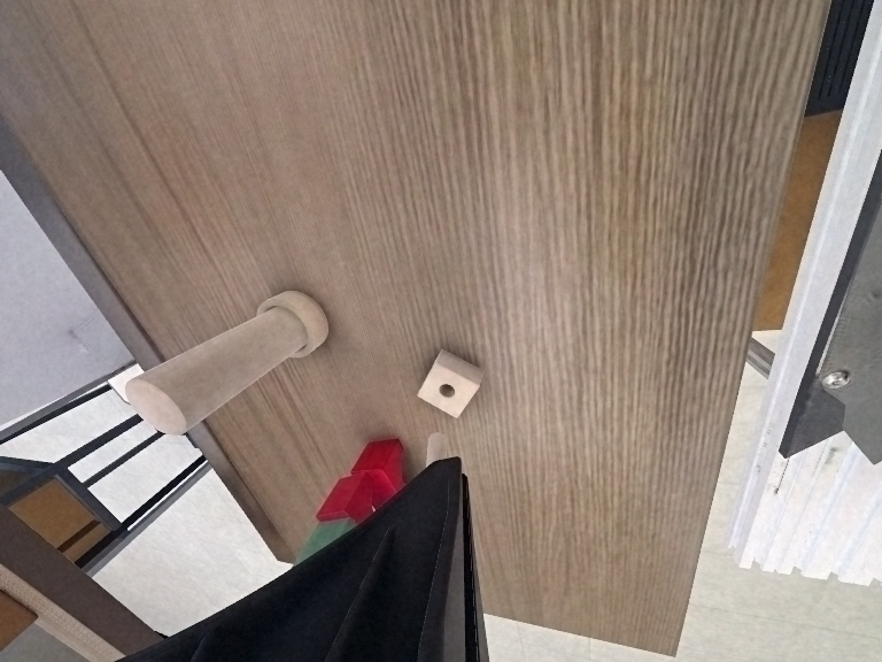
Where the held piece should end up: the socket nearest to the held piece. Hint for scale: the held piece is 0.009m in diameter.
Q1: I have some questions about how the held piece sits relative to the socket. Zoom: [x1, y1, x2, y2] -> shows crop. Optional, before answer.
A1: [390, 370, 510, 490]
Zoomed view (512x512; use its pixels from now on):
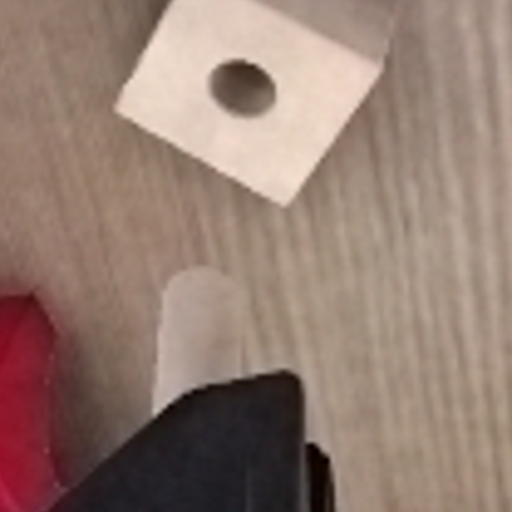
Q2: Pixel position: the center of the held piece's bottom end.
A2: (201,296)
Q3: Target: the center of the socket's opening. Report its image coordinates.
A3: (241,91)
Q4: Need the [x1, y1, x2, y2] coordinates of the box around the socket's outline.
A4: [208, 62, 274, 118]
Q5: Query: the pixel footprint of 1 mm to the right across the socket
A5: 7.3
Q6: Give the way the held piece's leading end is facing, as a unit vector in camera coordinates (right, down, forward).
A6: [0.02, -0.36, 0.93]
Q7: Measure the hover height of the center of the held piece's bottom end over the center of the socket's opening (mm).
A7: 32.4
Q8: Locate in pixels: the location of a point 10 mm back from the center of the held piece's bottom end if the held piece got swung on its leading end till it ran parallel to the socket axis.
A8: (177,365)
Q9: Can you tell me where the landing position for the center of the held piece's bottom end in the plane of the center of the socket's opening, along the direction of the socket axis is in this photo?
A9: (264,120)
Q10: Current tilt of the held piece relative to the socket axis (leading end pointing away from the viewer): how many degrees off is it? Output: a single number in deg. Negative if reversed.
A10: 9
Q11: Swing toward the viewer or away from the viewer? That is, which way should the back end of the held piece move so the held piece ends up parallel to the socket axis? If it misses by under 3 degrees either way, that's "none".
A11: away
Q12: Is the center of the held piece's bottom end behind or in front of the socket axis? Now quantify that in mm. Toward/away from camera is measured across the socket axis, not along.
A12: 3.4 mm behind
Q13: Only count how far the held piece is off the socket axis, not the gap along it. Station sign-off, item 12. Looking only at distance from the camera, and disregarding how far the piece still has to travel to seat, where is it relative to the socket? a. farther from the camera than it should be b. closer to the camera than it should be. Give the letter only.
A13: a
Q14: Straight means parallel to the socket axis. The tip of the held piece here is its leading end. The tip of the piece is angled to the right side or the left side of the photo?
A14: It is angled to the left side.
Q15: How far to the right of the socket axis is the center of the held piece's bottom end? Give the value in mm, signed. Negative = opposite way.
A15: 4.3
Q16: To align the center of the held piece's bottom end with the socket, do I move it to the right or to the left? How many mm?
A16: 4.3 mm left
